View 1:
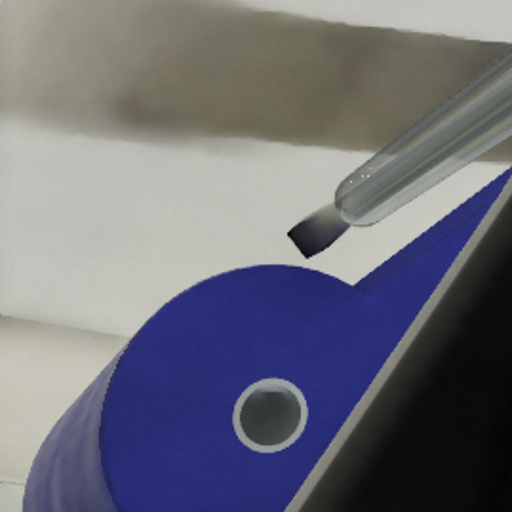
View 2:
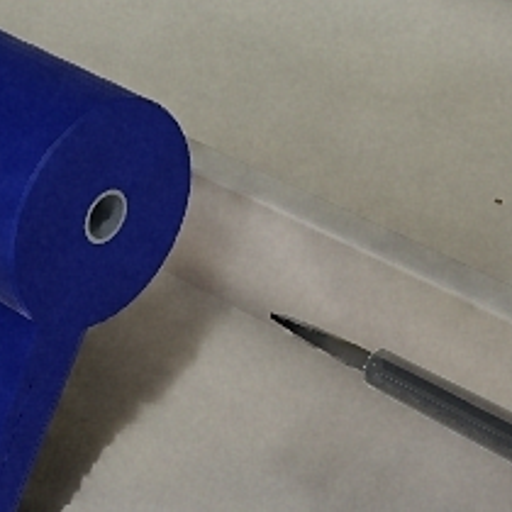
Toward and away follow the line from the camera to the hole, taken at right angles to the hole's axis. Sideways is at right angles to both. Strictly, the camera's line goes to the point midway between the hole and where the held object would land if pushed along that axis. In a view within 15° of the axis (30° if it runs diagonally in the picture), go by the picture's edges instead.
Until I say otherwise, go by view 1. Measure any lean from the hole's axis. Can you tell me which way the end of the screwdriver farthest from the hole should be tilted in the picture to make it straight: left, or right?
Left
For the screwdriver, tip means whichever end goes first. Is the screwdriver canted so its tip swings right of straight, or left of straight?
Left
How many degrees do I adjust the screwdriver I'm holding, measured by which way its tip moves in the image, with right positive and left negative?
2°
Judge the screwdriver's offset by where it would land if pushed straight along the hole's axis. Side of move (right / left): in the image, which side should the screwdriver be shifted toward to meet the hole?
Right
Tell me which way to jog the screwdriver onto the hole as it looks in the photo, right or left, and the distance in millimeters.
Right, 5.7 millimeters
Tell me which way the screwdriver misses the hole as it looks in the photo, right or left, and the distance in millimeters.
Left, 5.7 millimeters
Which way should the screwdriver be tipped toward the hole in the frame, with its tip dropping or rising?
dropping
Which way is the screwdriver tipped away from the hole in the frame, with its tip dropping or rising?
rising
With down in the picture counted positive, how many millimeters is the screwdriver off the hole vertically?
-8.3 mm
